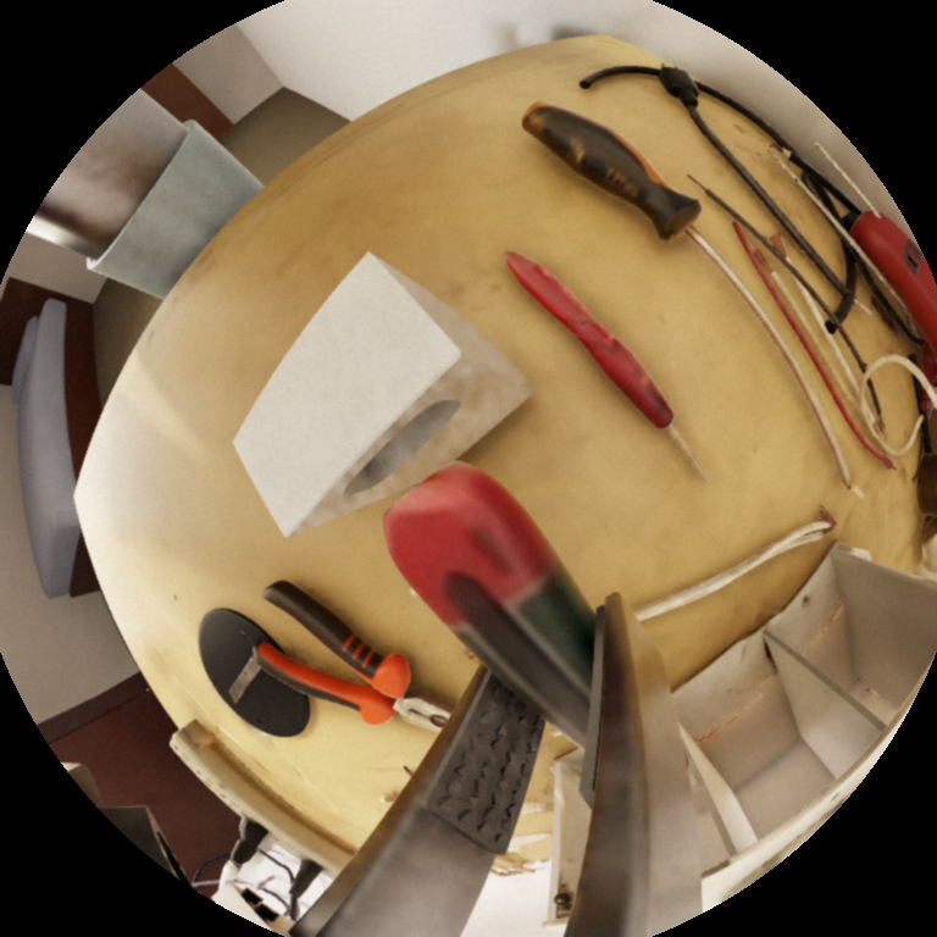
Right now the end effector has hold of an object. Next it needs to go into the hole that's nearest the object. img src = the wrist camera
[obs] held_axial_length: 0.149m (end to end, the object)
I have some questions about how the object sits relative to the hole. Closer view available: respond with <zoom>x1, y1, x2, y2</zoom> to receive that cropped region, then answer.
<zoom>260, 370, 750, 860</zoom>
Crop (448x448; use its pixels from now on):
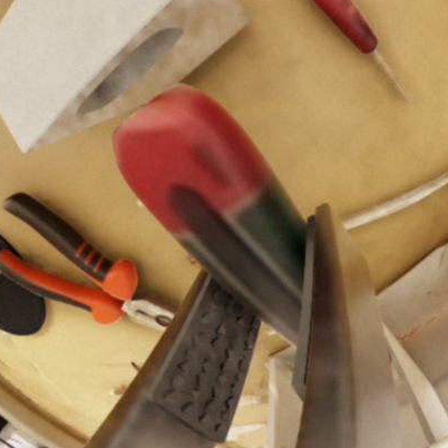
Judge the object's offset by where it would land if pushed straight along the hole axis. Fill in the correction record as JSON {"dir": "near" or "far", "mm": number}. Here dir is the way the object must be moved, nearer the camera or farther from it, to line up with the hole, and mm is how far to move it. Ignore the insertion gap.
{"dir": "far", "mm": 3}
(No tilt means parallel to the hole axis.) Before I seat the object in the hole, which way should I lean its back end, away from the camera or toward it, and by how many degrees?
Toward the camera, by 5 degrees.
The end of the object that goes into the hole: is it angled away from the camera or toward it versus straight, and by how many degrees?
Toward the camera, 5°
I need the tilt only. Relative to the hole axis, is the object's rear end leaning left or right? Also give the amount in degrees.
0°
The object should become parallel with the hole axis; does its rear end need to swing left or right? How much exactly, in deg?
0°
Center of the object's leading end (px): [144, 106]
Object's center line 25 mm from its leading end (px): [208, 188]
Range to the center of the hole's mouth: 8.0 cm
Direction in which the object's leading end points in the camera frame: [-0.61, -0.79, 0.00]
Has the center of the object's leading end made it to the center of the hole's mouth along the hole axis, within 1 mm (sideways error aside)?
No
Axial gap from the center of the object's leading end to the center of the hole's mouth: 10 mm
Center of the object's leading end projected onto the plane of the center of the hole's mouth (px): [121, 75]
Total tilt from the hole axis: 5°
